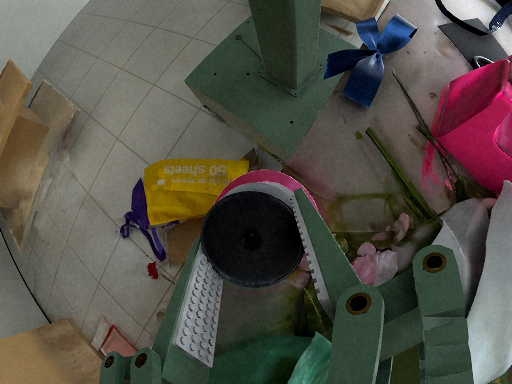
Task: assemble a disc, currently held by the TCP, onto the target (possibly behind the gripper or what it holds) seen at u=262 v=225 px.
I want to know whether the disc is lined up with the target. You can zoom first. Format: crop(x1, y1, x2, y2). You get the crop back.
crop(170, 110, 370, 310)
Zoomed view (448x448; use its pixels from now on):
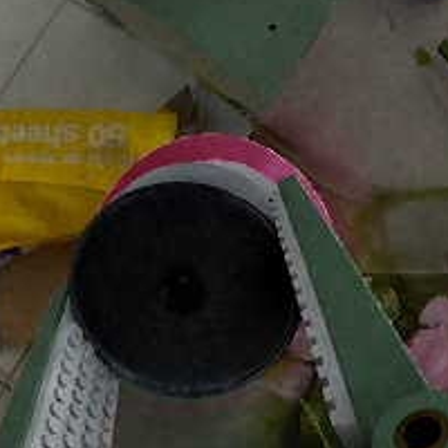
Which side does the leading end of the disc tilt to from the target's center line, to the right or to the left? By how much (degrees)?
2 degrees left
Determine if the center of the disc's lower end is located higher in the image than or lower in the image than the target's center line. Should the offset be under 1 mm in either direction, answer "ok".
ok
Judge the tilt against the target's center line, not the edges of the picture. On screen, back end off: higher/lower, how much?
Lower, 19°
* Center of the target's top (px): (206,259)
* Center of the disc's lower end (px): (194,262)
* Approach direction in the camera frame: [0.16, 0.12, 0.98]
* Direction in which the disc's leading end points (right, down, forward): [0.11, -0.20, 0.97]
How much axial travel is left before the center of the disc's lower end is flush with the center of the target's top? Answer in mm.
Can't tell exactly from nearly end-on: roughly 16 to 34 mm. A side view would settle it.
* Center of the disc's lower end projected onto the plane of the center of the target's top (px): (210,260)
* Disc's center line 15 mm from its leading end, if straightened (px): (183,263)
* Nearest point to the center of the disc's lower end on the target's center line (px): (190,261)
